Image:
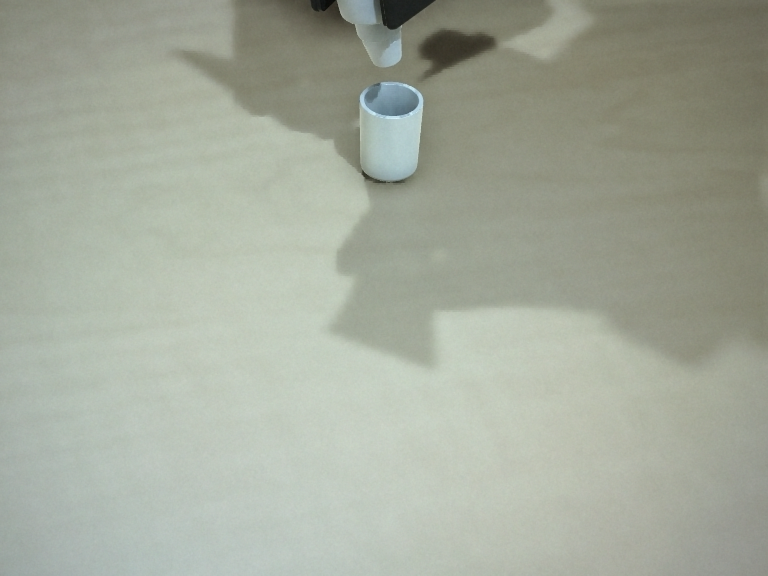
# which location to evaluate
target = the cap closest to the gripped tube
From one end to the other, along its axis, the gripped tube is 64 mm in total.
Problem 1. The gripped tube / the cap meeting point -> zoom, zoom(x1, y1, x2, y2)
zoom(310, 0, 480, 170)
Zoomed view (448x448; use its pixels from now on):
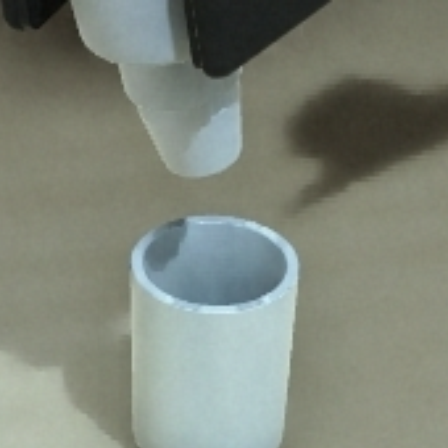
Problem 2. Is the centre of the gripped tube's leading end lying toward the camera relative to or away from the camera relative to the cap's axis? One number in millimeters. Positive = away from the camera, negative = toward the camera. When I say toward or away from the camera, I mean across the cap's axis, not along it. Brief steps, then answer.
Lower end at (204, 159), cap at (214, 263)
Gap along the axis ≈ 12.7 mm
Pushed straight in, it lands at (201, 277)
Its miss has a component of 14.6 px toward the camera
Scale that way ≈ 6.44 px/mm
Offset = 14.6 / 6.44 = 2.3 mm
=> -2.3
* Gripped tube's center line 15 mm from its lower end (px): (168, 20)
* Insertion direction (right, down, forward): [-0.02, 0.78, 0.62]
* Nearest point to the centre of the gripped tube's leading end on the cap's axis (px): (218, 145)
